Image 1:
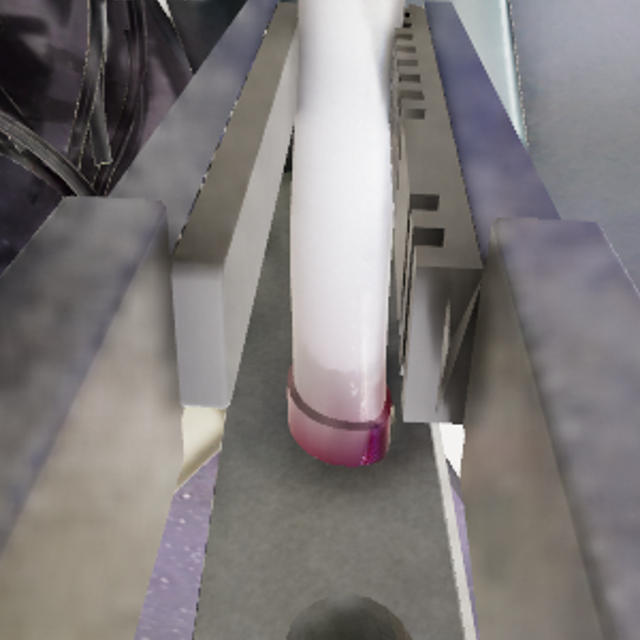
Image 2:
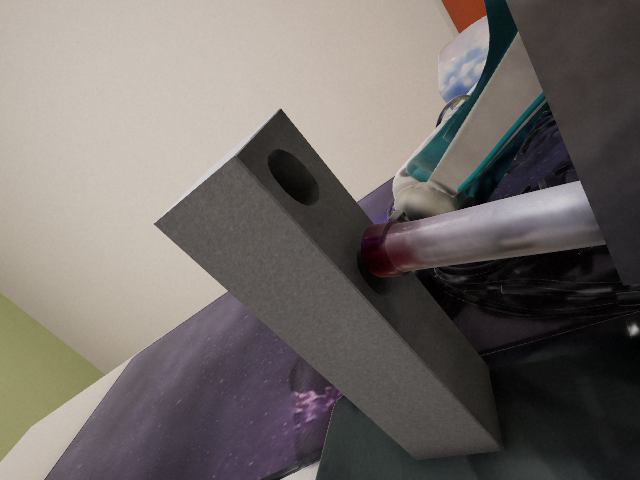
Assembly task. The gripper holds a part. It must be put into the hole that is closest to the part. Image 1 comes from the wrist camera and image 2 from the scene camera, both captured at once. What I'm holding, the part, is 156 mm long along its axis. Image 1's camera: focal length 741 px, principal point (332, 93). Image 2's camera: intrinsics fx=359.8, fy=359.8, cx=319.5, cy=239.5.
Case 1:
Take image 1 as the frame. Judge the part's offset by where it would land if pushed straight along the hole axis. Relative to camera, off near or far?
Near
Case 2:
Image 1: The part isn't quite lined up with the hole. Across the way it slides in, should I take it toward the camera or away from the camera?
away
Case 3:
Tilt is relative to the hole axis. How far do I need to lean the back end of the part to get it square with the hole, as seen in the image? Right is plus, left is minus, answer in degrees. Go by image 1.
-15.7°
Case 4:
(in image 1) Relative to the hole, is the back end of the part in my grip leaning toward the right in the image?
Yes
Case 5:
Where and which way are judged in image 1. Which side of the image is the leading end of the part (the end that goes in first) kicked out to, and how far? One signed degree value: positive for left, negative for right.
15.7°
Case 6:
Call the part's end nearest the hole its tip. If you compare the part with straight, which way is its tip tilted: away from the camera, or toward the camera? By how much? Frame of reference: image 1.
Toward the camera, 4.2 degrees
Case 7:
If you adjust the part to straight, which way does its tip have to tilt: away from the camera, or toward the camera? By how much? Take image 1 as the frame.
Away from the camera, 4.2 degrees
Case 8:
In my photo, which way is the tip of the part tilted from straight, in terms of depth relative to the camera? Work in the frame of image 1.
Toward the camera
